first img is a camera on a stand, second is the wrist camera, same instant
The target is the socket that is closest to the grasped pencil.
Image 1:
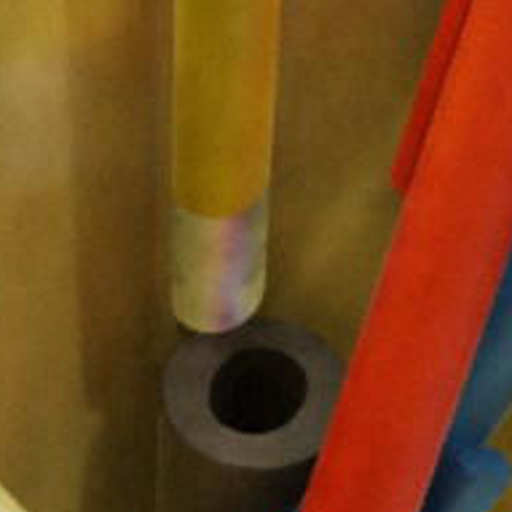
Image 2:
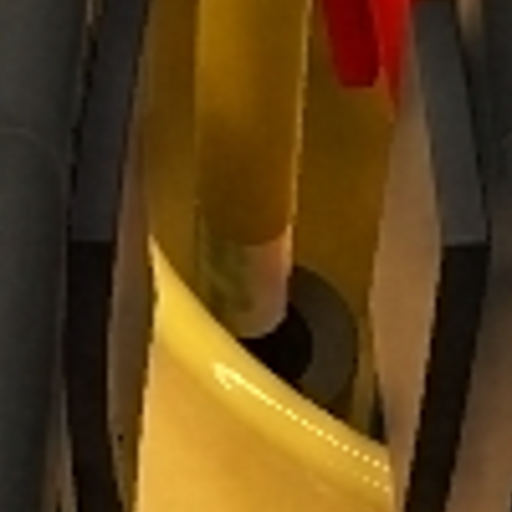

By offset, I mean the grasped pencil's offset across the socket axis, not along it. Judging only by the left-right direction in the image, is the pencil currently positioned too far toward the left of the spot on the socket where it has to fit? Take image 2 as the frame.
Yes

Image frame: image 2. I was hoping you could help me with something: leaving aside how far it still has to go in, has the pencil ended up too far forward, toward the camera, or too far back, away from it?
forward

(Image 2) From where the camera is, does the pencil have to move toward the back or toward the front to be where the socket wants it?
back
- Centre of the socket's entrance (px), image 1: (258, 390)
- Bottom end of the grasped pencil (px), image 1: (216, 300)
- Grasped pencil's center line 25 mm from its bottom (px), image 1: (224, 87)
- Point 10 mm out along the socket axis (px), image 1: (263, 316)
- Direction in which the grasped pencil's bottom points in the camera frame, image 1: [-0.05, 0.63, 0.77]
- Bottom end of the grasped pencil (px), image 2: (240, 298)
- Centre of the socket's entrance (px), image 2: (265, 339)
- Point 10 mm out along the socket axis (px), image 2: (270, 277)
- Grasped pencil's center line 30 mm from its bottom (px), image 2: (249, 83)
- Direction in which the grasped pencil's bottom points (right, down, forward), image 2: [-0.06, 0.68, 0.73]
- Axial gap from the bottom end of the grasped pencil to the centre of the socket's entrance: 11.6 mm
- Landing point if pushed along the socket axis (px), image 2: (235, 370)
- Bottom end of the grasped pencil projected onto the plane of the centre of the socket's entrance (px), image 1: (211, 386)

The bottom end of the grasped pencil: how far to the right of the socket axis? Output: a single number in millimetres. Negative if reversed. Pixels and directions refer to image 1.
-4.0

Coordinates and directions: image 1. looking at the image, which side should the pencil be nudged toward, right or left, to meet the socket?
right
